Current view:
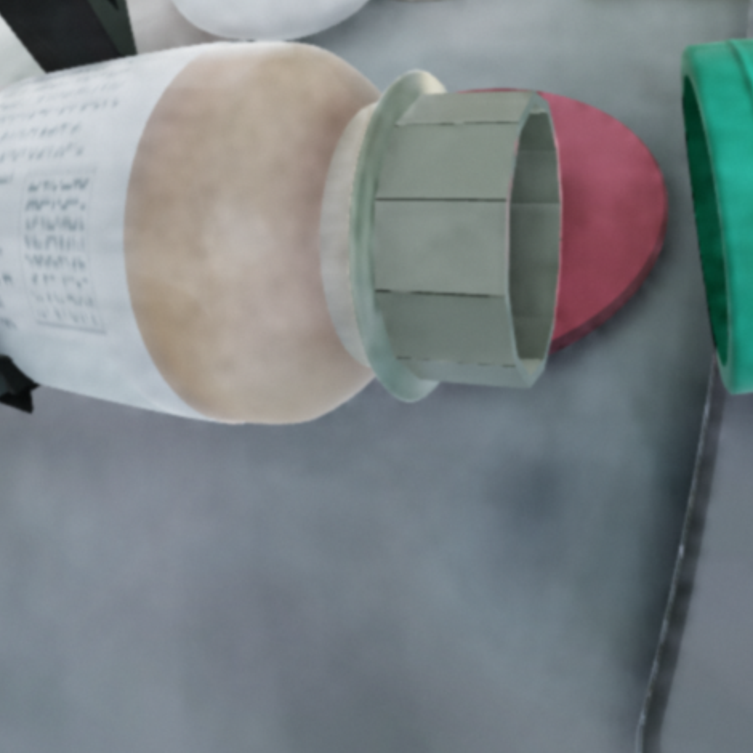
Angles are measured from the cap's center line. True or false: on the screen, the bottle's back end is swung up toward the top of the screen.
True
